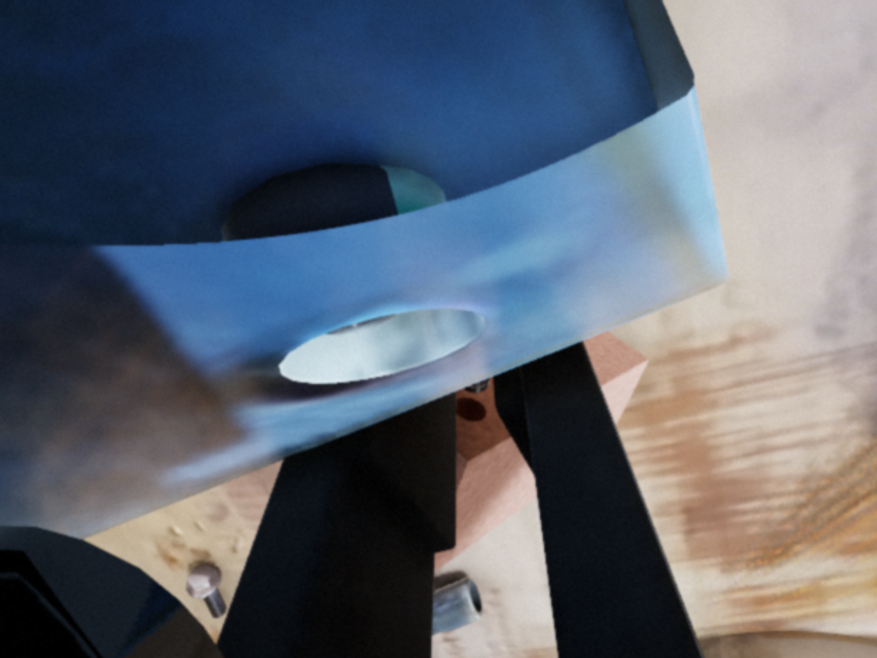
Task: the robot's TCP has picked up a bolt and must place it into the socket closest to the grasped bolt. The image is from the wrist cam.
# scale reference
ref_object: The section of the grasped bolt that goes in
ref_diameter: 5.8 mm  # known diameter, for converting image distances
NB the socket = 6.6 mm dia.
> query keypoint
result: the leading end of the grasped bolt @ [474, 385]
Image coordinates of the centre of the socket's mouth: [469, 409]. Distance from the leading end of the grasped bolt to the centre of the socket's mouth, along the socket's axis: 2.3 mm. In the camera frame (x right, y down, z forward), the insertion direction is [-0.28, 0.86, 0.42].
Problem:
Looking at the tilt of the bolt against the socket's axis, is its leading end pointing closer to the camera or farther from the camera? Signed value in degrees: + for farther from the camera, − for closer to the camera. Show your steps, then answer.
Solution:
Leading end at [474, 385]
10 mm back along its center line: [477, 343]
If it were straight, that would be at [489, 343]
The difference has a component of 2.8 px closer to the camera
At about 2.87 px/mm, that's 2.8 / 2.87 = 1.0 mm
Its rear end leans asin(1.0 / 10) = 6° that way, so its leading end points farther from the camera
Answer: 6
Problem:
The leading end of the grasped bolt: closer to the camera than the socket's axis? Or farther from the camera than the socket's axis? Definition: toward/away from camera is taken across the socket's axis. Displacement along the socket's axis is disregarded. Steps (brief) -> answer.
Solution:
Leading end at [474, 385], socket at [469, 409]
Gap along the axis ≈ 2.3 mm
Pushed straight in, it lands at [471, 394]
Its miss has a component of 13.9 px farther from the camera
Scale that way ≈ 3.29 px/mm
Offset = 13.9 / 3.29 = 4.2 mm
Answer: Farther
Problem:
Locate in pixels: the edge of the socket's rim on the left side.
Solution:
[453, 403]
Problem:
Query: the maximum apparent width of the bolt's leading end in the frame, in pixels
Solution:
29 px
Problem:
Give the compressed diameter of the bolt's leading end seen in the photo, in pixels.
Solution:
20 px
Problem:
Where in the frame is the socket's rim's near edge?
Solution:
[466, 420]
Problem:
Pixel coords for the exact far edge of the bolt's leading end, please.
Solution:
[477, 376]
